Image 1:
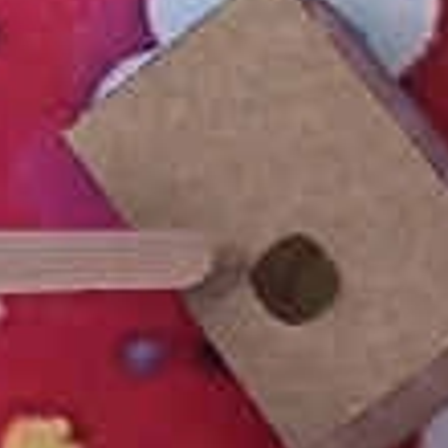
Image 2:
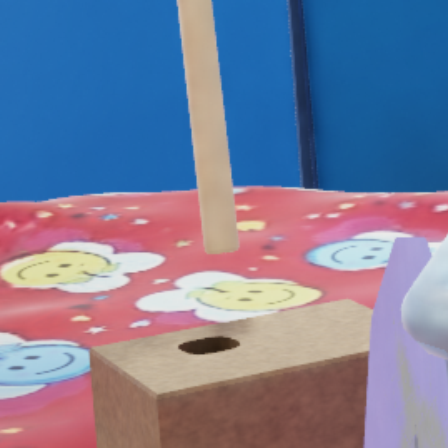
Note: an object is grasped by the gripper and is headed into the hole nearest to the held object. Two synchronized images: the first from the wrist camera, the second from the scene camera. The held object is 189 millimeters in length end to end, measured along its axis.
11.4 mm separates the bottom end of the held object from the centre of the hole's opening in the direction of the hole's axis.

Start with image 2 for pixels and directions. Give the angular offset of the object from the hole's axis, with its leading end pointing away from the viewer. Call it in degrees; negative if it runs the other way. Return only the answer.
-13
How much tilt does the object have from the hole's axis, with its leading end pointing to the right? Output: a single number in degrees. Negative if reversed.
2
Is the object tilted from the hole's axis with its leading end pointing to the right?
Yes
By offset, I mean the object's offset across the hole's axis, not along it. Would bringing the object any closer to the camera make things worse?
No
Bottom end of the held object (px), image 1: [191, 258]
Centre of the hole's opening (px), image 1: [294, 279]
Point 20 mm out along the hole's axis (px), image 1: [235, 262]
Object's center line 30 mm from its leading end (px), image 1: [17, 261]
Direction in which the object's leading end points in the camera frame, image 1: [0.65, 0.08, 0.75]
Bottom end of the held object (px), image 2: [222, 253]
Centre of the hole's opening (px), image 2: [209, 345]
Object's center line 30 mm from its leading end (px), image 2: [199, 43]
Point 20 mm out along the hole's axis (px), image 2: [197, 203]
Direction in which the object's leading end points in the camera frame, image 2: [0.12, 0.99, -0.11]
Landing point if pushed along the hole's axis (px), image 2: [228, 332]
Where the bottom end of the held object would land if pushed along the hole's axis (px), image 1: [227, 268]
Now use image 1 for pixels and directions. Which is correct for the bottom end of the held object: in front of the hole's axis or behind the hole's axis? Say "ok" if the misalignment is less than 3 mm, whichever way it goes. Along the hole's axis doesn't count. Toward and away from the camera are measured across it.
Behind
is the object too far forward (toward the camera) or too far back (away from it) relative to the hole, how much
too far back, 7 mm
